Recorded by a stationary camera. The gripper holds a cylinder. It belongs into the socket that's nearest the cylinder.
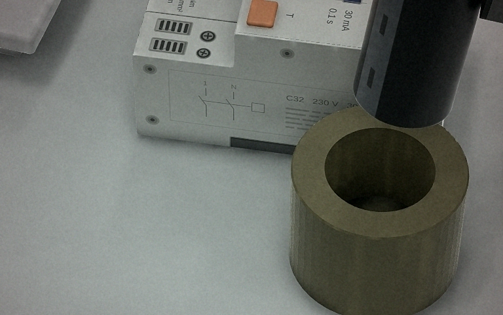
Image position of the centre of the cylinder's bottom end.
[402, 97]
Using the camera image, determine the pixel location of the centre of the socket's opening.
[380, 169]
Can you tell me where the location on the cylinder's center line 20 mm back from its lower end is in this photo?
[415, 44]
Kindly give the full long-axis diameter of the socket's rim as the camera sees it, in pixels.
111 px
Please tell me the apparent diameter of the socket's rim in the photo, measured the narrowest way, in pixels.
83 px
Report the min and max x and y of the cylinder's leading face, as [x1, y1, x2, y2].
[352, 65, 451, 130]
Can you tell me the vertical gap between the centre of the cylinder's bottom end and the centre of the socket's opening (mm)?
20.3 mm
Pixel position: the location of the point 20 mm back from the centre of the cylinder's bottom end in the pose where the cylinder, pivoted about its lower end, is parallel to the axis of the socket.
[406, 50]
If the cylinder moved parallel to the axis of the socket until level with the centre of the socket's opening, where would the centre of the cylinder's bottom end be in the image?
[397, 143]
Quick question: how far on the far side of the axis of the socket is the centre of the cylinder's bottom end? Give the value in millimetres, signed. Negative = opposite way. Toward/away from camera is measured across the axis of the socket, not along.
+10.9
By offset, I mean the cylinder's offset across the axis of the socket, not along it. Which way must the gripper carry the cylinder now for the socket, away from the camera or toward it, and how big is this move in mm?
Toward the camera, 10.9 mm.
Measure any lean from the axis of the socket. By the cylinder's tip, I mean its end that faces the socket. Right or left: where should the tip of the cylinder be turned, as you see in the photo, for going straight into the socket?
right
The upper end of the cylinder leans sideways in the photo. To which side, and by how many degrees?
Right, 7°
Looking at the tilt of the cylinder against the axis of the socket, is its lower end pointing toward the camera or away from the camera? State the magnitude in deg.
Toward, 9°
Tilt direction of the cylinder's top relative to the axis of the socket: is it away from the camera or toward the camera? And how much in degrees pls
Away, 9°
